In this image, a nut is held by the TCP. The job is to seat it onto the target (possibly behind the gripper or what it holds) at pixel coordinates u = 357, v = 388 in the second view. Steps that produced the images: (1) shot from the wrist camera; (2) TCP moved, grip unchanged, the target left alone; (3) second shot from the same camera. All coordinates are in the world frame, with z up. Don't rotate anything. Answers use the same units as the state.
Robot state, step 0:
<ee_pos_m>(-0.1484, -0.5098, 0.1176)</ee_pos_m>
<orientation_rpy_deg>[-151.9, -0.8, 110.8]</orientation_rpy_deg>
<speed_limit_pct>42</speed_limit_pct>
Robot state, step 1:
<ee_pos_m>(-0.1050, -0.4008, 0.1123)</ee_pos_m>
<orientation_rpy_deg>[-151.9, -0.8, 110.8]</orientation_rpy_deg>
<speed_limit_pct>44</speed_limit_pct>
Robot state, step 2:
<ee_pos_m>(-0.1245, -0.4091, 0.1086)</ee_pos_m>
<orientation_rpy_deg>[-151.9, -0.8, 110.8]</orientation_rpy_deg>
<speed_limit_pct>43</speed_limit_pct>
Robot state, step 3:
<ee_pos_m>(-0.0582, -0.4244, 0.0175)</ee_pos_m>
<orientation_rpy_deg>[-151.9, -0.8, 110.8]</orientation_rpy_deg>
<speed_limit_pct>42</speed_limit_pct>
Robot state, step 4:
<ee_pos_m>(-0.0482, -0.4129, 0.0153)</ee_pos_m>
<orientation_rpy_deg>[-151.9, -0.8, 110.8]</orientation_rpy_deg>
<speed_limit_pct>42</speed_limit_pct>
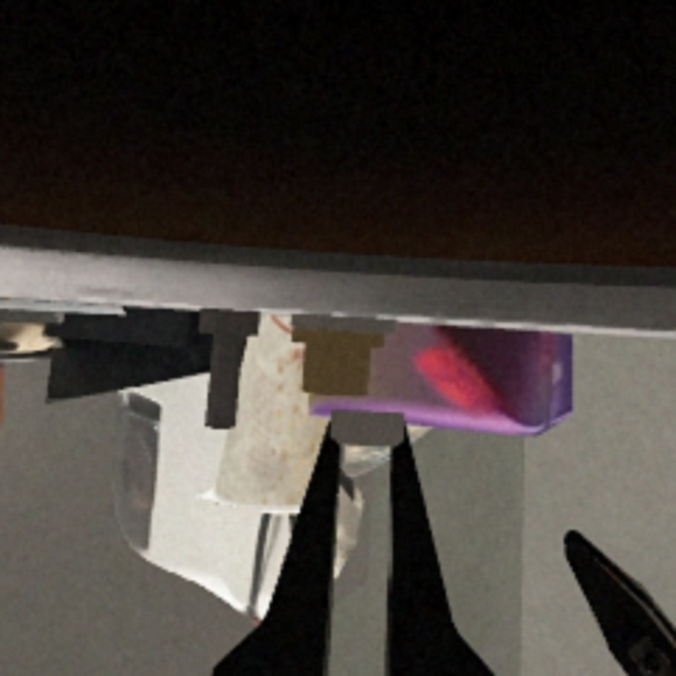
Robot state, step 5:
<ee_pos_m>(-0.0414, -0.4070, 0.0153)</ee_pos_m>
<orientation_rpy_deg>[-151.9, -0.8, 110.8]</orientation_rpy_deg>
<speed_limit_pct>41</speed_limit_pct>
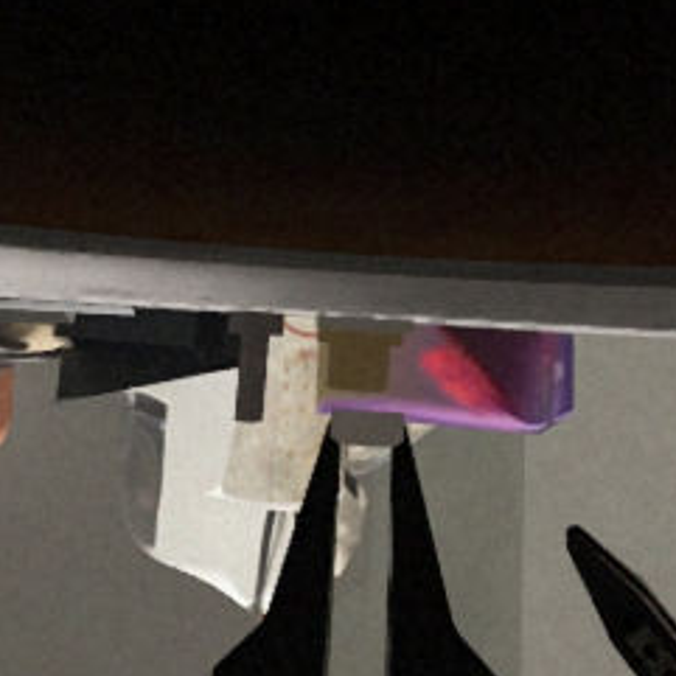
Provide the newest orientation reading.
[-151.9, -0.8, 110.8]

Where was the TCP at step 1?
(-0.1050, -0.4008, 0.1123)
